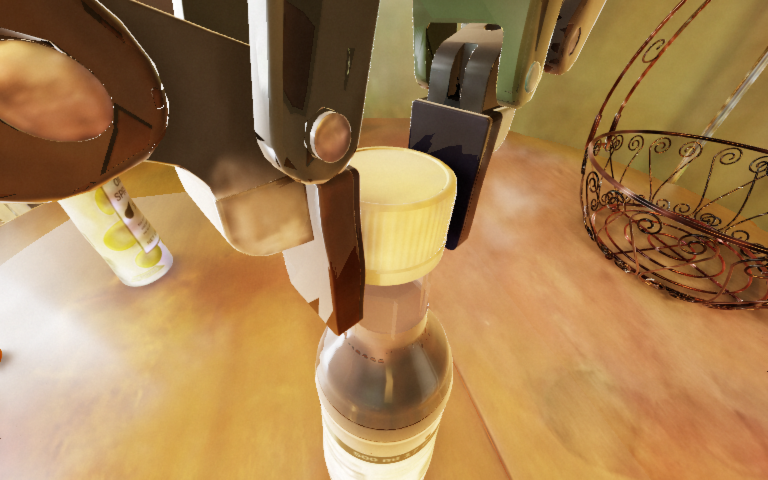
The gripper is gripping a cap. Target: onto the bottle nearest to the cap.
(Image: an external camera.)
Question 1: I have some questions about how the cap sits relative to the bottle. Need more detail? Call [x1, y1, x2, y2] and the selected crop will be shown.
[300, 160, 550, 410]
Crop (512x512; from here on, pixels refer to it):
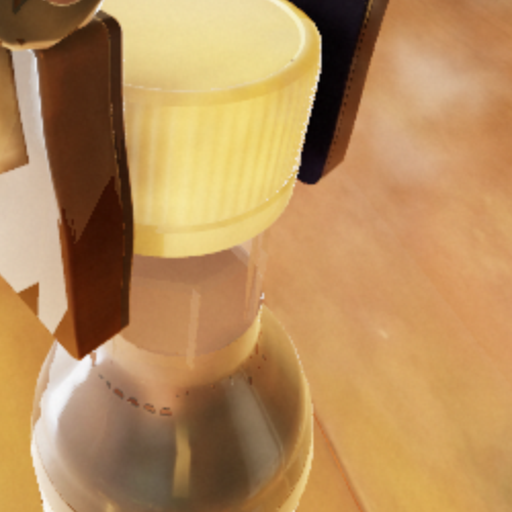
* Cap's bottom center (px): x=168, y=162
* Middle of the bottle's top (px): x=171, y=209
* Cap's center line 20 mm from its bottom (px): x=171, y=22
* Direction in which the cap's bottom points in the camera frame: [-0.02, 0.77, 0.63]
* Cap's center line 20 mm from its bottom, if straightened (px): x=171, y=24
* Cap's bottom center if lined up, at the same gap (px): x=172, y=182
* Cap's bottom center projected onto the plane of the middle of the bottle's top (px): x=167, y=188
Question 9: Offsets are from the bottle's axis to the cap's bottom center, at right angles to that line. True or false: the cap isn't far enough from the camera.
False
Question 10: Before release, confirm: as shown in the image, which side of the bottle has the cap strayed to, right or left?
Left
